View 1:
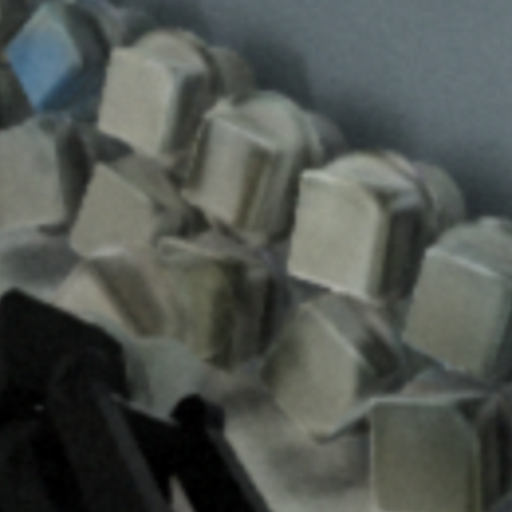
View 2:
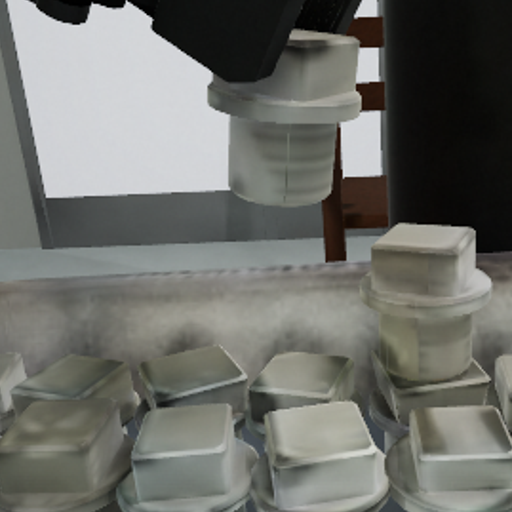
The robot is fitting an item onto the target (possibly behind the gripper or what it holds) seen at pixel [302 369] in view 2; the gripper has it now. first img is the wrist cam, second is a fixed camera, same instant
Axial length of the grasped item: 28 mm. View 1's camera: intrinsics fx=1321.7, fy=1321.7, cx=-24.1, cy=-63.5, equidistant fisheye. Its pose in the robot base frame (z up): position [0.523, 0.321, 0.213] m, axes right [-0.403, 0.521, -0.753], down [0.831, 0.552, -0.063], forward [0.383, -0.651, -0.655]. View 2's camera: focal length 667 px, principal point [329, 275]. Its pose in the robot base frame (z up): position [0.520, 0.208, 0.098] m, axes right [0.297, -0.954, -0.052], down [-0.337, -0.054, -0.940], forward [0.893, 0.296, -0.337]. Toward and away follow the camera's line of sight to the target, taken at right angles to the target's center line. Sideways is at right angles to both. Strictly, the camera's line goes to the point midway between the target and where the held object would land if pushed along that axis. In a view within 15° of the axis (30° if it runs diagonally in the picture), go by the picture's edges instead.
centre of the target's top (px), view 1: [310, 375]
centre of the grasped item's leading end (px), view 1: [166, 404]
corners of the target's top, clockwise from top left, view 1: [303, 300], [375, 376], [315, 450], [248, 374]
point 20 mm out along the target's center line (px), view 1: [237, 399]
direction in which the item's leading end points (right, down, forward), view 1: [0.81, 0.19, 0.56]
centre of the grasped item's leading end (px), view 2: [279, 191]
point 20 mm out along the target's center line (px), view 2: [295, 282]
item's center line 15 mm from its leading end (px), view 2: [284, 111]
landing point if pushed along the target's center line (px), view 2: [294, 379]
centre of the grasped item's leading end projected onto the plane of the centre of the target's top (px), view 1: [325, 356]
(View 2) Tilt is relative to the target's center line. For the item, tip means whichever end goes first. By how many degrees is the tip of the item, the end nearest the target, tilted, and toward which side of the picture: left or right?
7° to the left
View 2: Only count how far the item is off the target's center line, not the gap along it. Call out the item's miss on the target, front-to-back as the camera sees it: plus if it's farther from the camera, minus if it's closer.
-4.4 mm
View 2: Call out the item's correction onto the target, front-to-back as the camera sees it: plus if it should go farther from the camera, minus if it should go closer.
+4.4 mm
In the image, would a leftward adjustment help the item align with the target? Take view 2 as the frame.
No
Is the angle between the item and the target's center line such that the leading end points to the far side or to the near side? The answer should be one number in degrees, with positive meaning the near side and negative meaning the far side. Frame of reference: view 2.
-6
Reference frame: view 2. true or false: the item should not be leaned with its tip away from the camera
true
